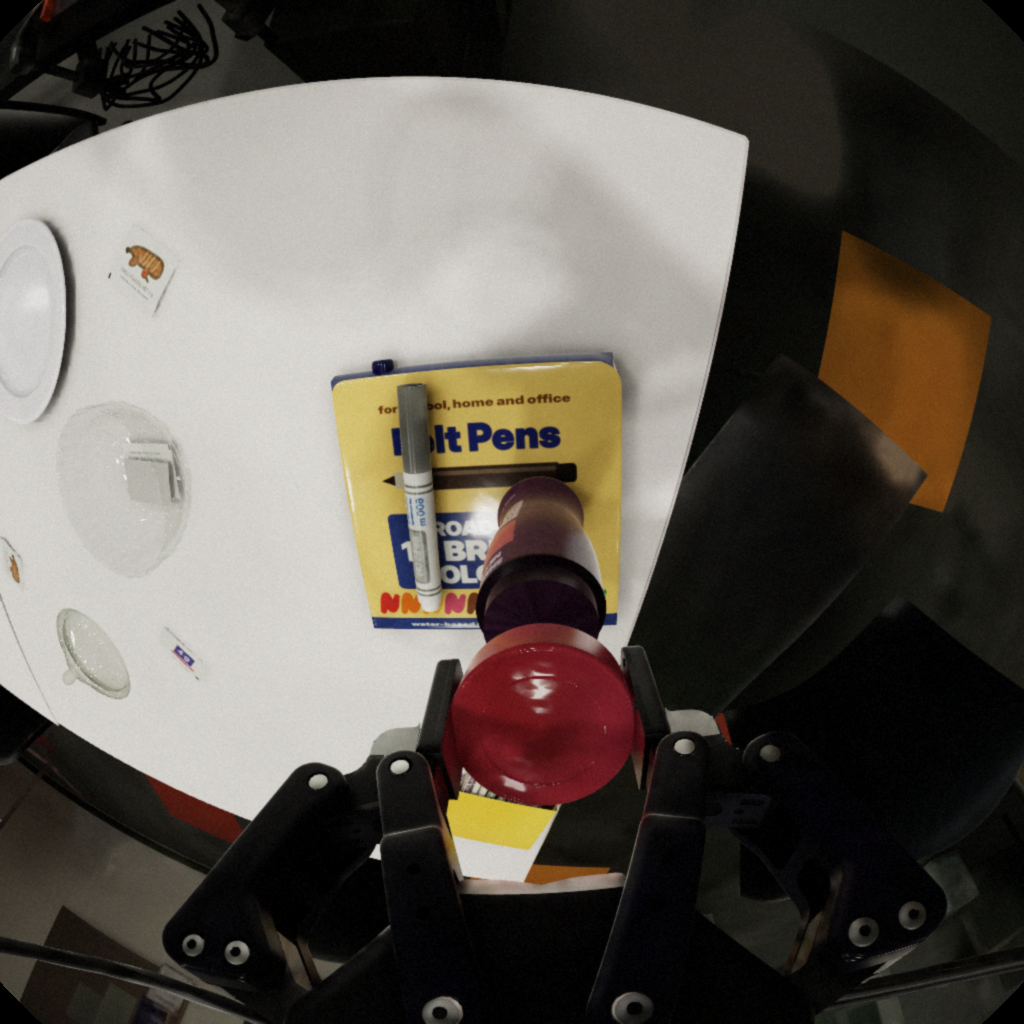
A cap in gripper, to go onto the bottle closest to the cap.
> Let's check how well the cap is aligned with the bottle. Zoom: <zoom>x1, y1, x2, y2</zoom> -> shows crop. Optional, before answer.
<zoom>390, 480, 700, 790</zoom>
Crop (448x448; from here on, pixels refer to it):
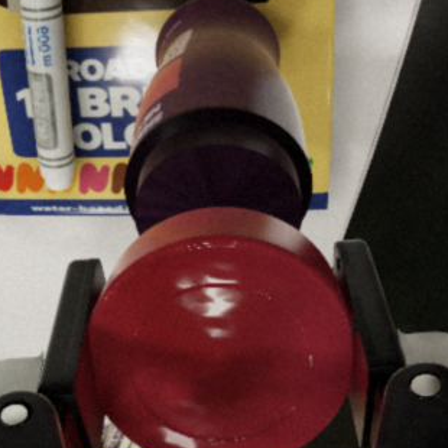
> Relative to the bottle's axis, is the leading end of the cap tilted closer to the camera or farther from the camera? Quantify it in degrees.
21° farther
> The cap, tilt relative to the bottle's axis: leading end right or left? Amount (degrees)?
1° right
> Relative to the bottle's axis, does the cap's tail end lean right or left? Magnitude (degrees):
1° left
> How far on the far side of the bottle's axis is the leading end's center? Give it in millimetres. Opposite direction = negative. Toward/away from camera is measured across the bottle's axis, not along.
0.3
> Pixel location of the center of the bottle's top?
x=218, y=217
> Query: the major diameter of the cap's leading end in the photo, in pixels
240
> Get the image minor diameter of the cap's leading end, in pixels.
214
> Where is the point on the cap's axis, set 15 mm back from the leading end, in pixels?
x=220, y=353
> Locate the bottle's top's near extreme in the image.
x=218, y=143
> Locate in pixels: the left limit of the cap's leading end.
x=102, y=318
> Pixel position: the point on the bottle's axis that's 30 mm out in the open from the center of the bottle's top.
x=218, y=298
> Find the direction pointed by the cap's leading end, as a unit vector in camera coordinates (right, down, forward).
[0.08, -0.02, 1.00]
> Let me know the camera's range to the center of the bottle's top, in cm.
17.3 cm
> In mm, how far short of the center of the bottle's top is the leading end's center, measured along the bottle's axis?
36.6 mm
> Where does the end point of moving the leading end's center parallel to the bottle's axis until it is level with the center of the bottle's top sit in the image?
x=221, y=217
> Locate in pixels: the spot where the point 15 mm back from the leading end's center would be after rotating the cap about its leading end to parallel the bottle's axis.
x=221, y=375
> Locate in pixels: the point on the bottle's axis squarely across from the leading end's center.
x=218, y=320
